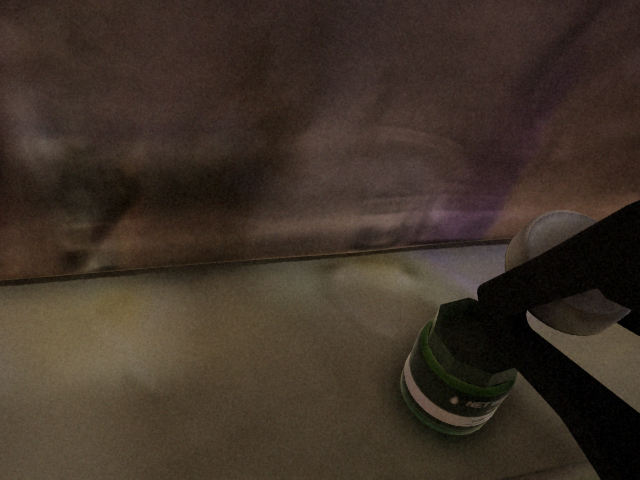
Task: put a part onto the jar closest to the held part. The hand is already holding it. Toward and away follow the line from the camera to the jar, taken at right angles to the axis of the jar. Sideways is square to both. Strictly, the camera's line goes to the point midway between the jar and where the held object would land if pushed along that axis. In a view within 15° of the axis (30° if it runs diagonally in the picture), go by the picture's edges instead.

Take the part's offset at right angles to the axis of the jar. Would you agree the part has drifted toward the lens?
No
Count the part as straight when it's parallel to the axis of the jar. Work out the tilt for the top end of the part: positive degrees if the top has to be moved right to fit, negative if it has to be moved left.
-8.1°
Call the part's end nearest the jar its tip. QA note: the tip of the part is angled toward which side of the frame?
Left
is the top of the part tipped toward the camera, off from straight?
yes
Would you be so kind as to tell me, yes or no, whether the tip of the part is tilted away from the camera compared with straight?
Yes
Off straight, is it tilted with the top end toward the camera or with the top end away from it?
Top toward
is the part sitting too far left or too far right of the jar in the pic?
too far right
